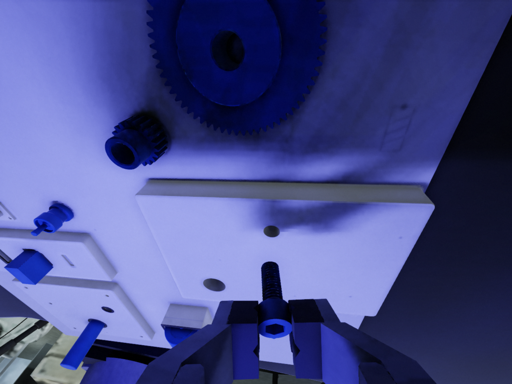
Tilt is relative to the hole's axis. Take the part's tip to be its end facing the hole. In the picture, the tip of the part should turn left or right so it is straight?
right
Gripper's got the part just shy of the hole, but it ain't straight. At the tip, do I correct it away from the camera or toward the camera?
Toward
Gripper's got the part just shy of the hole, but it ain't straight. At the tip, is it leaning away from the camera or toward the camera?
Away
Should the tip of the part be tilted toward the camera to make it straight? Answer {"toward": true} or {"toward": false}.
{"toward": true}
